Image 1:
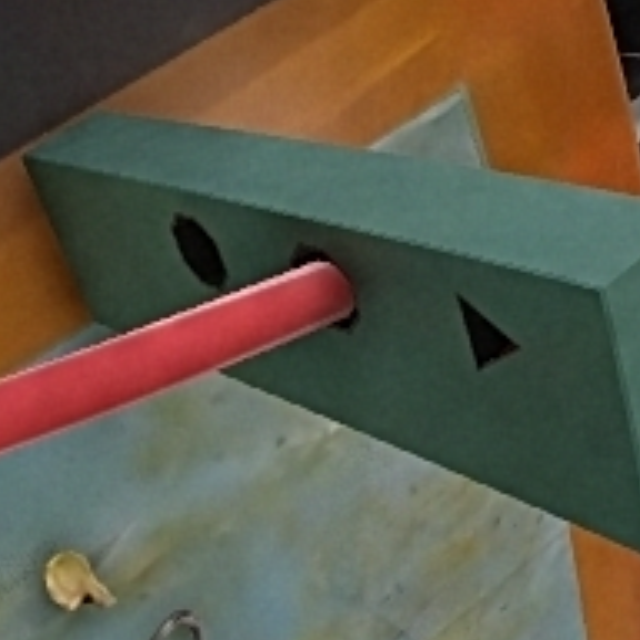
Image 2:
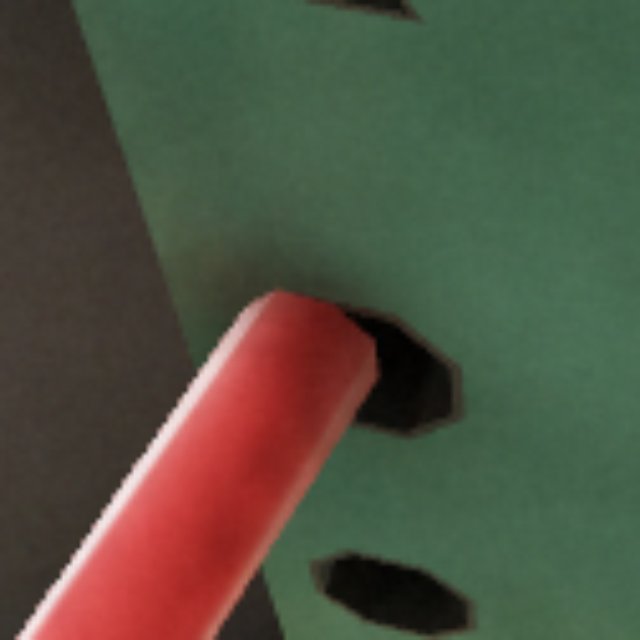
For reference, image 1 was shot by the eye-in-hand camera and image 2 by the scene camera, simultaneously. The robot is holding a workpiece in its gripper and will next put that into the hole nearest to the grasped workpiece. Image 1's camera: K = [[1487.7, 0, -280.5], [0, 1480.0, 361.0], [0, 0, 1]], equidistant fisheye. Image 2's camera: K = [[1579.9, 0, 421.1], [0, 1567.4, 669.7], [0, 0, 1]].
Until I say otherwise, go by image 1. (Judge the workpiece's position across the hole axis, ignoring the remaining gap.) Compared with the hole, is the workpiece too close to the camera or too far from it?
Too close
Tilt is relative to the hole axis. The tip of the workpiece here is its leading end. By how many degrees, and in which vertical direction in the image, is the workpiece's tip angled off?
7° down
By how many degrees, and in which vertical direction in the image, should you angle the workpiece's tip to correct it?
7° up
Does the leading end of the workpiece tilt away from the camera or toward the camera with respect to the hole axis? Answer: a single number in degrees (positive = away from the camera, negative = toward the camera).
+5
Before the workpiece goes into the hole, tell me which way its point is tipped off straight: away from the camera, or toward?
Away
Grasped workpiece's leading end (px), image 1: [335, 287]
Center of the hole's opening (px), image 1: [324, 288]
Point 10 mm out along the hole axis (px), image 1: [274, 322]
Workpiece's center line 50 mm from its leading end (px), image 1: [45, 424]
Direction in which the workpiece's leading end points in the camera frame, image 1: [0.91, -0.38, 0.17]
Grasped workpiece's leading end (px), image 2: [315, 336]
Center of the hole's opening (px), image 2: [355, 370]
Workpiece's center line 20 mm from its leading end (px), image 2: [165, 599]
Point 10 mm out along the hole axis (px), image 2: [310, 500]
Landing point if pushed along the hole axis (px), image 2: [320, 322]
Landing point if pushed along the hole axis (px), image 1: [340, 283]
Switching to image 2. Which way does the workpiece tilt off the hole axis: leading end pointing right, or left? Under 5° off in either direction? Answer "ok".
Right
